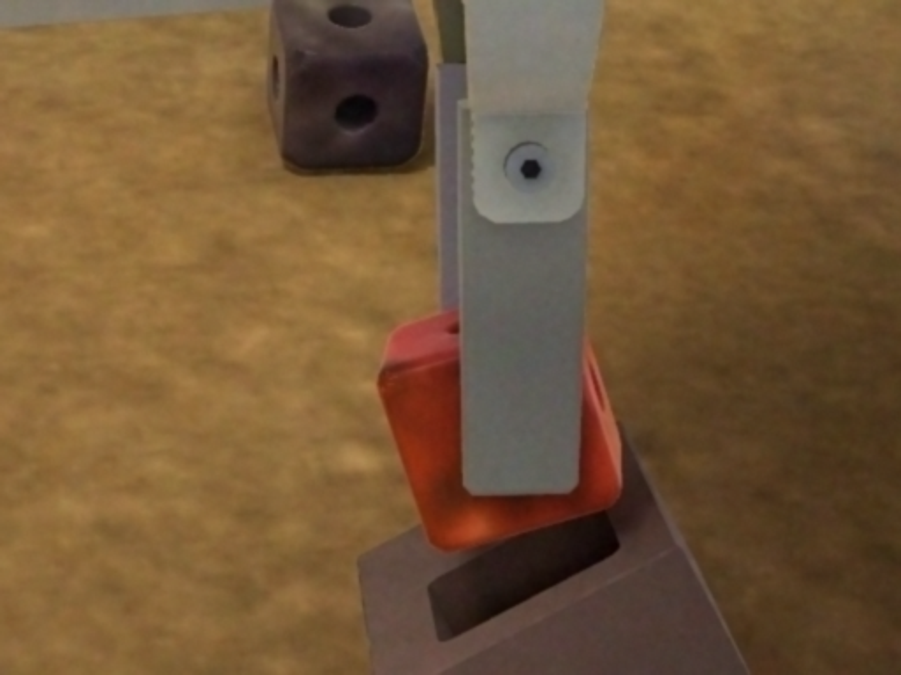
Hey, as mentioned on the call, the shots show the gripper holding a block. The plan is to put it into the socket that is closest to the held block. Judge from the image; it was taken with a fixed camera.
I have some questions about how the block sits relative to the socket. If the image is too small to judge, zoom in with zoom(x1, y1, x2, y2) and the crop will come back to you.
zoom(230, 255, 650, 675)
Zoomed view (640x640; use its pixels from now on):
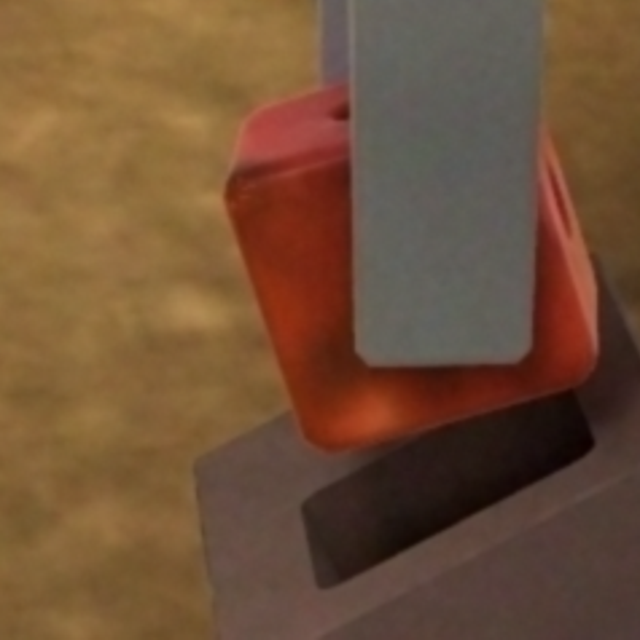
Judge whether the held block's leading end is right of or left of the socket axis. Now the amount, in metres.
0.0067 m right
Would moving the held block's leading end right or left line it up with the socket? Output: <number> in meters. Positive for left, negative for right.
0.0067
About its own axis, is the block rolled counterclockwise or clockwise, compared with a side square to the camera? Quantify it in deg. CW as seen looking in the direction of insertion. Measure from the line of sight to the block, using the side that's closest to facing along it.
7 deg clockwise
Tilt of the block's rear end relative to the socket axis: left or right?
right
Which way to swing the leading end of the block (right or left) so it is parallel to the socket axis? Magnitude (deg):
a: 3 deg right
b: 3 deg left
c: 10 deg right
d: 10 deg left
c
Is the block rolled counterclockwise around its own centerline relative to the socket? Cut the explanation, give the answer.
no
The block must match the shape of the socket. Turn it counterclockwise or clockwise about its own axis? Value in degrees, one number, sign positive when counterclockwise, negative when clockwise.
7
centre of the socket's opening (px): [444, 476]
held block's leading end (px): [459, 381]
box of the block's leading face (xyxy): [312, 300, 600, 467]
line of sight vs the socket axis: 72 deg
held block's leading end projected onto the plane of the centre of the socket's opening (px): [493, 442]
